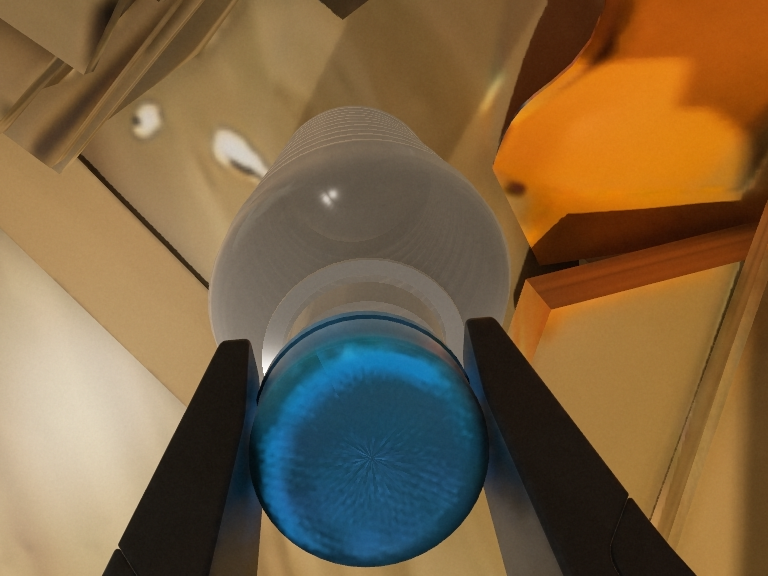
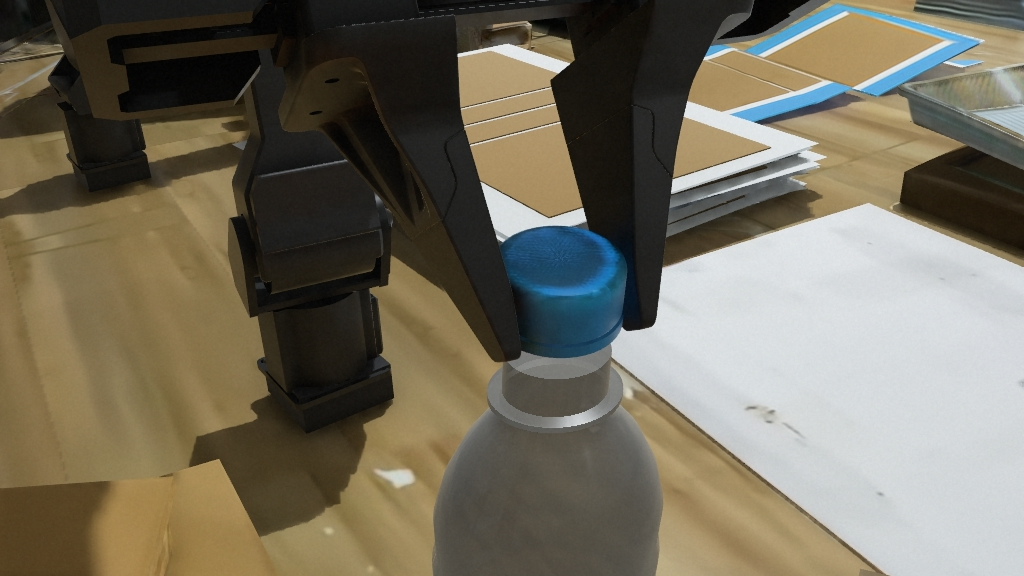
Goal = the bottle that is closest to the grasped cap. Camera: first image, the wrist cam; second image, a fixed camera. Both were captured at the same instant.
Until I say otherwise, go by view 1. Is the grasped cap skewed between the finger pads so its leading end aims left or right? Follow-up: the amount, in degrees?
left, 1°

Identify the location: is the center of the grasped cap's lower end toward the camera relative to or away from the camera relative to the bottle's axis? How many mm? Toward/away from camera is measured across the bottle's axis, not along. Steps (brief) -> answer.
View 1: leading end at [365, 419], bottle at [365, 381]
View 2: leading end at [555, 314], bottle at [557, 348]
Let g be the gap along the axis, d the offset away from view 1's camera, and s the offset to the right in view 1
s ≈ -0.8 mm
In view 1 it looks 5.4 mm out along the axis: 0.41 g + 0.91 d + 0.01 s = 5.4
In view 2 it looks 8.1 mm out along the axis: 0.85 g + 0.46 d - 0.26 s = 8.1
Solving: g = 8.0 mm, d = 2.3 mm
Answer: away, 2.3 mm

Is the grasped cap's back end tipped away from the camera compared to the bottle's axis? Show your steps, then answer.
Leading end at [365, 419]
10 mm back along its center line: [369, 442]
If it were straight, that would be at [370, 452]
The difference has a component of 10.0 px toward the camera
At about 6.67 px/mm, that's 10.0 / 6.67 = 1.5 mm
Its back end leans asin(1.5 / 10) = 9° that way, so its leading end points away from the camera
Answer: no
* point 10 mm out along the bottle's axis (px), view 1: [370, 410]
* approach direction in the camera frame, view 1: [-0.08, -0.30, 0.95]
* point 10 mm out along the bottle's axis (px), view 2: [557, 312]
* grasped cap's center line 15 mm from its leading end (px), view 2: [559, 263]
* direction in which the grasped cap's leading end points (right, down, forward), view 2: [-0.03, 0.81, 0.59]
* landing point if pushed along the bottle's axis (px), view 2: [555, 343]
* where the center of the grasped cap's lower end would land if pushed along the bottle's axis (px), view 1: [362, 395]

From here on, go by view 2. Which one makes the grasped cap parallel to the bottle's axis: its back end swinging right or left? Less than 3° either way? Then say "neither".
left

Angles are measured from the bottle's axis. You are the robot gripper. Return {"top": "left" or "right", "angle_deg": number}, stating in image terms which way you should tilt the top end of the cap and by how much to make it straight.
{"top": "left", "angle_deg": 4}
